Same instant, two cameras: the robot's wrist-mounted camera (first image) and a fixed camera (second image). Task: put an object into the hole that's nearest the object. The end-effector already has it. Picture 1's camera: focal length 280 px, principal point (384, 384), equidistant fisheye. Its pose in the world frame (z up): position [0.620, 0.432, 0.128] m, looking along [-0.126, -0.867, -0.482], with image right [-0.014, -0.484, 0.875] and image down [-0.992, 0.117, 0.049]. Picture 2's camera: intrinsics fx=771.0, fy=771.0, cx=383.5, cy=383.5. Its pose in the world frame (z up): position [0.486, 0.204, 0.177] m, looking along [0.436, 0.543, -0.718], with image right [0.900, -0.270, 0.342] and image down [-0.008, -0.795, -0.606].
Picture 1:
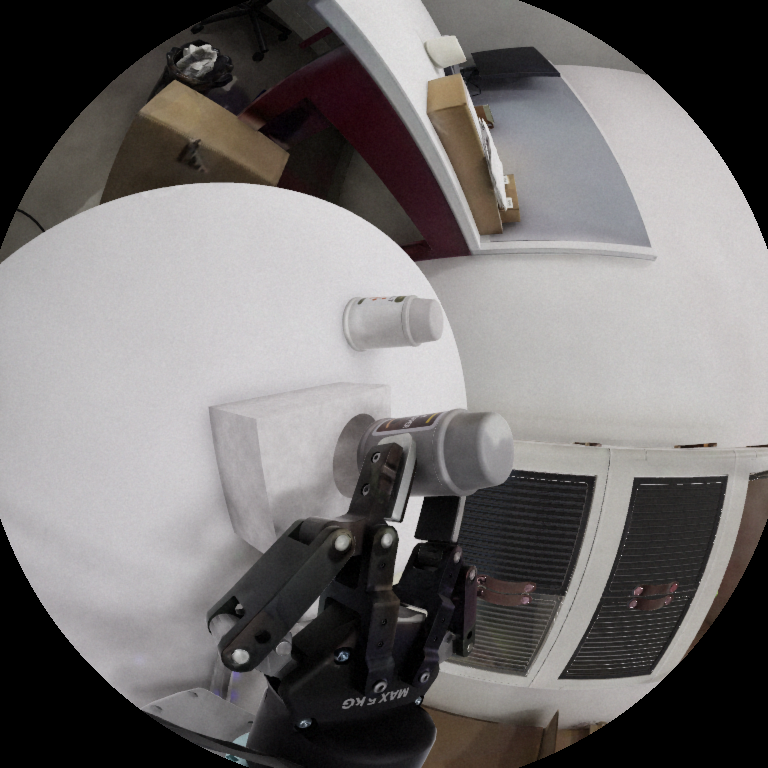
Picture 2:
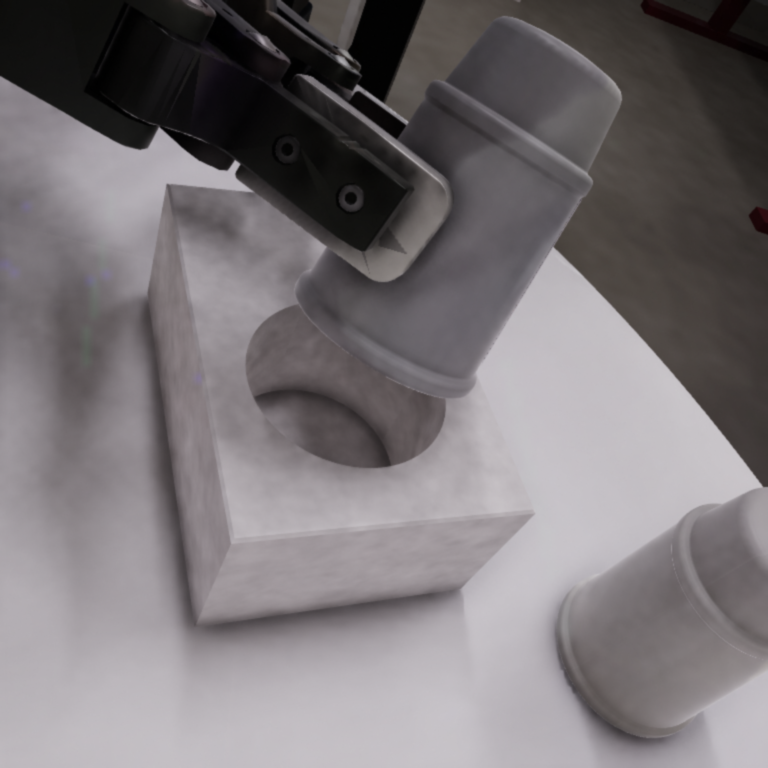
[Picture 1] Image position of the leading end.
(389, 458)
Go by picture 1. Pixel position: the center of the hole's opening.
(360, 456)
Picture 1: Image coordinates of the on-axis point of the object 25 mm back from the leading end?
(422, 456)
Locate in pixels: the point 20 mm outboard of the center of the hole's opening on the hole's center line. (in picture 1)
(390, 462)
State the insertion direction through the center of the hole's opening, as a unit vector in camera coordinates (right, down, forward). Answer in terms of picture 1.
[-0.87, -0.05, 0.48]
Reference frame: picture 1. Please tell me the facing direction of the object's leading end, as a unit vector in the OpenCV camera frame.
[-0.63, 0.22, 0.74]
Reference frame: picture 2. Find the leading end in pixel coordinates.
(382, 340)
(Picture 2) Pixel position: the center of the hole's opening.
(349, 378)
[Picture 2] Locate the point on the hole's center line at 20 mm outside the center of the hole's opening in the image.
(377, 323)
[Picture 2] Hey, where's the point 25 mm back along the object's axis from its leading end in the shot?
(441, 243)
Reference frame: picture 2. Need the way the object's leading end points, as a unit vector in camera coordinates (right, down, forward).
[-0.49, 0.80, 0.34]
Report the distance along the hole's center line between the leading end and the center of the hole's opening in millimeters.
17.5 mm
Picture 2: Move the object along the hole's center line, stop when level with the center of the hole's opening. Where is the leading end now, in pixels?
(357, 388)
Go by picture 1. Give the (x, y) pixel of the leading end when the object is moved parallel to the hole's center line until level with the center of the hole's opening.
(362, 452)
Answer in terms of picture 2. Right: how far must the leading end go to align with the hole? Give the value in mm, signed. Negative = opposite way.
-2.7
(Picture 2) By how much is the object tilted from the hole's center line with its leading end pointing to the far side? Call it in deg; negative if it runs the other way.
-26
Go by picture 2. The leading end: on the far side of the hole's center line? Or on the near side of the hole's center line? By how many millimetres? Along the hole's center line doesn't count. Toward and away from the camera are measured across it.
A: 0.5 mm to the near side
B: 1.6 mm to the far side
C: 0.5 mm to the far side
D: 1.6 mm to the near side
D
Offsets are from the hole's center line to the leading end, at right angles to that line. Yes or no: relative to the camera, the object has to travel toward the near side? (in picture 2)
No
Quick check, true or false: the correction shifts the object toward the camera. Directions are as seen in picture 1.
True
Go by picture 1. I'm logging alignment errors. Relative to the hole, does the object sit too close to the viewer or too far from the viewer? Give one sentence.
It sits too far from the viewer.
